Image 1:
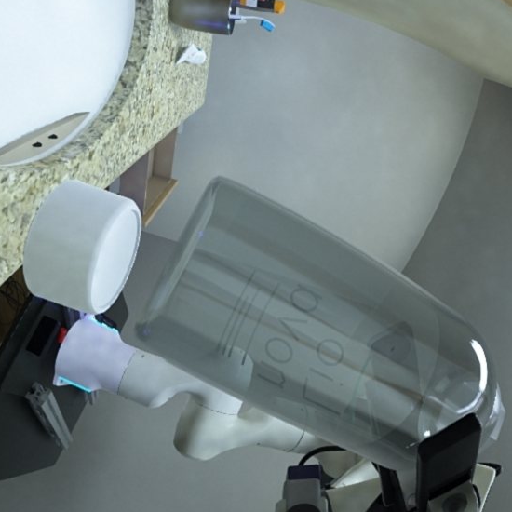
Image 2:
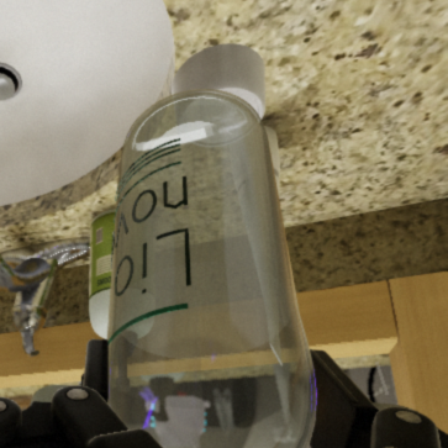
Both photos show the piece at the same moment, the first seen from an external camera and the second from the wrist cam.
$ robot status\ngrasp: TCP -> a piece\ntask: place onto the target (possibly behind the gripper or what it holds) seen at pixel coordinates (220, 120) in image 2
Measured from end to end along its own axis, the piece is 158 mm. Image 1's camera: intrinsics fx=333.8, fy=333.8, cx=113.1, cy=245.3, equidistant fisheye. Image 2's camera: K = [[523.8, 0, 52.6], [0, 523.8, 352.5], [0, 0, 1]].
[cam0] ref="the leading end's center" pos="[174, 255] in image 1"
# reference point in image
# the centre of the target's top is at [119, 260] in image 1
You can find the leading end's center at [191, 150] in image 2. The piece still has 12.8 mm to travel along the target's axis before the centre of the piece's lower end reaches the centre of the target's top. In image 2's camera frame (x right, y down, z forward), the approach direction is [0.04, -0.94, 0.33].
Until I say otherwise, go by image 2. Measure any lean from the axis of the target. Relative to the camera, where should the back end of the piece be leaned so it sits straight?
Away from the camera
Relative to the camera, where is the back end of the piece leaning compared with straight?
Toward the camera
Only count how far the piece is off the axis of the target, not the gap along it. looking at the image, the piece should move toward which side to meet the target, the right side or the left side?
the right side
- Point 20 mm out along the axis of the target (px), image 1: [187, 283]
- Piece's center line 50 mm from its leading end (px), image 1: [313, 330]
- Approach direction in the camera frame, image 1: [-0.90, -0.30, 0.33]
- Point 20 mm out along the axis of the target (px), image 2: [224, 161]
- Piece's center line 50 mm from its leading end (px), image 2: [196, 246]
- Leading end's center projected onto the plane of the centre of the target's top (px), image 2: [189, 124]
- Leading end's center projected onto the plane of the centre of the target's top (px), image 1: [135, 243]
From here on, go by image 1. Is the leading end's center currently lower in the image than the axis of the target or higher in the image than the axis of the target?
Higher
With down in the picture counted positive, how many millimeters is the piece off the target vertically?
-6 mm
